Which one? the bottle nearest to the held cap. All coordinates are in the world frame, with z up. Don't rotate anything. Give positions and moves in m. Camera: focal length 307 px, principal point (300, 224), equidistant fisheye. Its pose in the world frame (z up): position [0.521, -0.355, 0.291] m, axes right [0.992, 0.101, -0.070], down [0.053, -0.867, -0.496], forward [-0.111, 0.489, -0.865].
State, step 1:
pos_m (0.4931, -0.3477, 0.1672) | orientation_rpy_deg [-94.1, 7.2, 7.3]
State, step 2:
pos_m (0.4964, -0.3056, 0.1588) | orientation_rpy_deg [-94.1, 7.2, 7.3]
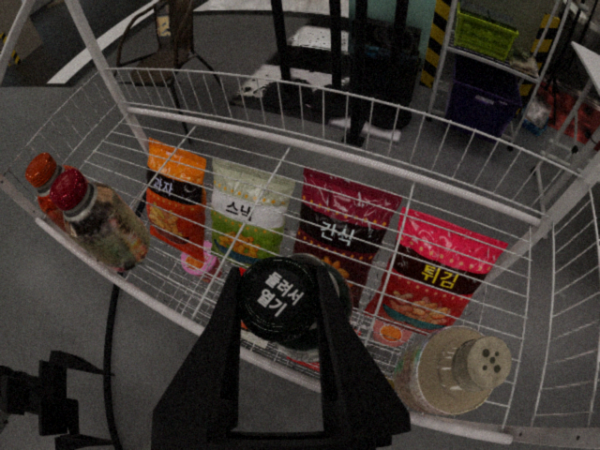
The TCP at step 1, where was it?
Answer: (0.4931, -0.3477, 0.1672)

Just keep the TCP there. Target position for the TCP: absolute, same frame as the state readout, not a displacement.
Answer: (0.4964, -0.3056, 0.1588)

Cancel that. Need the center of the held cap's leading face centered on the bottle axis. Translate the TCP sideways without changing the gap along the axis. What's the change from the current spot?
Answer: (0.0076, 0.0173, 0.0000)
